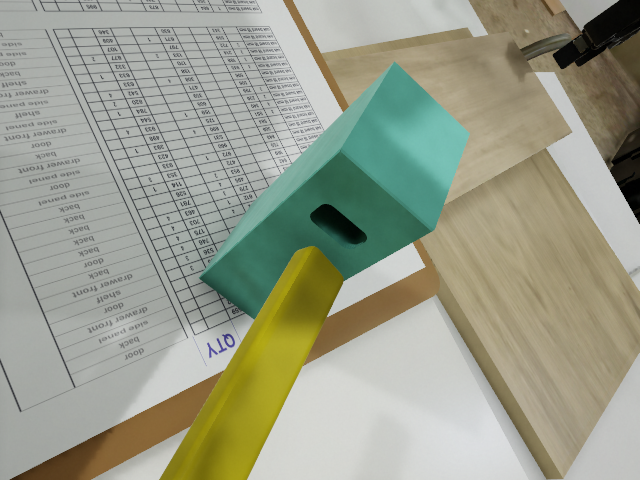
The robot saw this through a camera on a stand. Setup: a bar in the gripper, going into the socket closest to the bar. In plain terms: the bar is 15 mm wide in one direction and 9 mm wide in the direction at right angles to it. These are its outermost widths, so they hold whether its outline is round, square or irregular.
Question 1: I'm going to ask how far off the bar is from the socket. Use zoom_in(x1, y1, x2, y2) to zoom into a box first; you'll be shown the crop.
zoom_in(160, 150, 480, 470)
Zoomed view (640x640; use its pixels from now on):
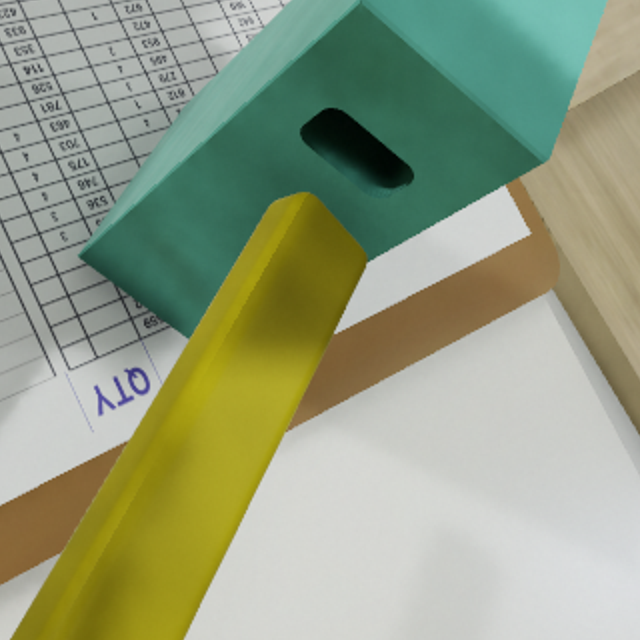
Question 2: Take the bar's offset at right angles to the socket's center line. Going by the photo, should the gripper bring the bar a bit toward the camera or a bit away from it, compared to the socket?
A bit toward the camera, 2 mm.
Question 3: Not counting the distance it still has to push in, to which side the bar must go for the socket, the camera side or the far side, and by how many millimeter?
To the camera side, 2 mm.
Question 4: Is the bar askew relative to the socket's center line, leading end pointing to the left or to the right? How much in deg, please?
0°
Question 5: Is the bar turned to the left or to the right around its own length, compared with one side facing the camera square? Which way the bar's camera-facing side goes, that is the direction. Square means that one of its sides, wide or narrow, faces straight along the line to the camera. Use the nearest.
Right
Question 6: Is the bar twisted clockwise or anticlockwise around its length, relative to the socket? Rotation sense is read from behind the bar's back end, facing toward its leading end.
Clockwise
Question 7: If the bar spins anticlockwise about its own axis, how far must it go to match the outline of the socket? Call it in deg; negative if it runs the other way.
13
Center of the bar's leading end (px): [323, 225]
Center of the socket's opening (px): [356, 154]
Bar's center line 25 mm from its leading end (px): [245, 369]
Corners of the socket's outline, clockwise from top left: [292, 133], [332, 101], [422, 176], [378, 204]
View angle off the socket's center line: 50°
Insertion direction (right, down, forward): [0.38, -0.69, 0.61]
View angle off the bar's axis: 54°
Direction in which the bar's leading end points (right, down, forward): [0.39, -0.68, 0.62]
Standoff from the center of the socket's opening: 12 mm
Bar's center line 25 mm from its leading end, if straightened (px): [246, 371]
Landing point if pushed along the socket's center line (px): [356, 165]
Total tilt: 1°
